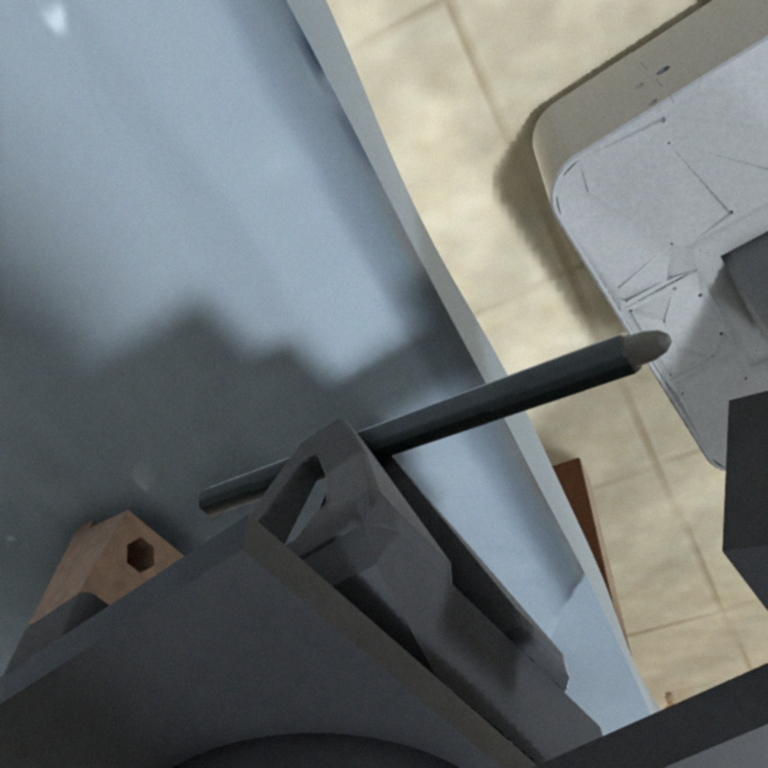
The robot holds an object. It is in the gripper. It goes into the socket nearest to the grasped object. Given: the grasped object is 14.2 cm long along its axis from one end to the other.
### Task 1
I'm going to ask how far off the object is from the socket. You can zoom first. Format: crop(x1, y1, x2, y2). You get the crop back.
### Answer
crop(70, 420, 320, 670)
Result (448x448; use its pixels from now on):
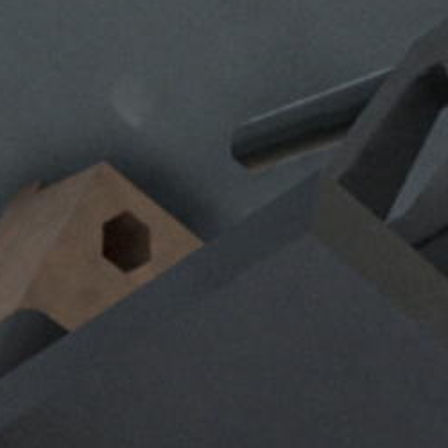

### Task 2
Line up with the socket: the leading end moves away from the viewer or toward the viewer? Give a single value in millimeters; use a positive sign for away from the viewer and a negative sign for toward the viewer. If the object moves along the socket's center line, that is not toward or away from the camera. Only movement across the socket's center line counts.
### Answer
-3.2

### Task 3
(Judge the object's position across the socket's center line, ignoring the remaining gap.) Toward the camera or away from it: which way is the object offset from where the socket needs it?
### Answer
Away
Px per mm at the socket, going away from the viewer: 4.9
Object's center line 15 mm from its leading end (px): (306, 126)
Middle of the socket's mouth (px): (126, 242)

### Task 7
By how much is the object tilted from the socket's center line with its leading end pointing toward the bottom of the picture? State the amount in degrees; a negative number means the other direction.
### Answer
-3

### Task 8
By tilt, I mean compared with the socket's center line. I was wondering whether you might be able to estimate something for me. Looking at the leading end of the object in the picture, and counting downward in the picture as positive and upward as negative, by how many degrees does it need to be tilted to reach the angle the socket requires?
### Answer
+3°

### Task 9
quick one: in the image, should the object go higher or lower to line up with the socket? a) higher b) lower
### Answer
b

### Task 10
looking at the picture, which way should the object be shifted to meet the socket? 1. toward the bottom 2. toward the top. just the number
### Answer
1
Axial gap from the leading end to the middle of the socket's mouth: 33.7 mm

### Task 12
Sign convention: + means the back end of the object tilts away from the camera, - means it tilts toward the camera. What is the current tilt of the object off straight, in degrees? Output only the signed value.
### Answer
-4

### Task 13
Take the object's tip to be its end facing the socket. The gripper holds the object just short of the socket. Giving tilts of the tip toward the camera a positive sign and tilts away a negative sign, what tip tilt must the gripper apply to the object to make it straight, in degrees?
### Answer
+4°
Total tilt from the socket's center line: 5°
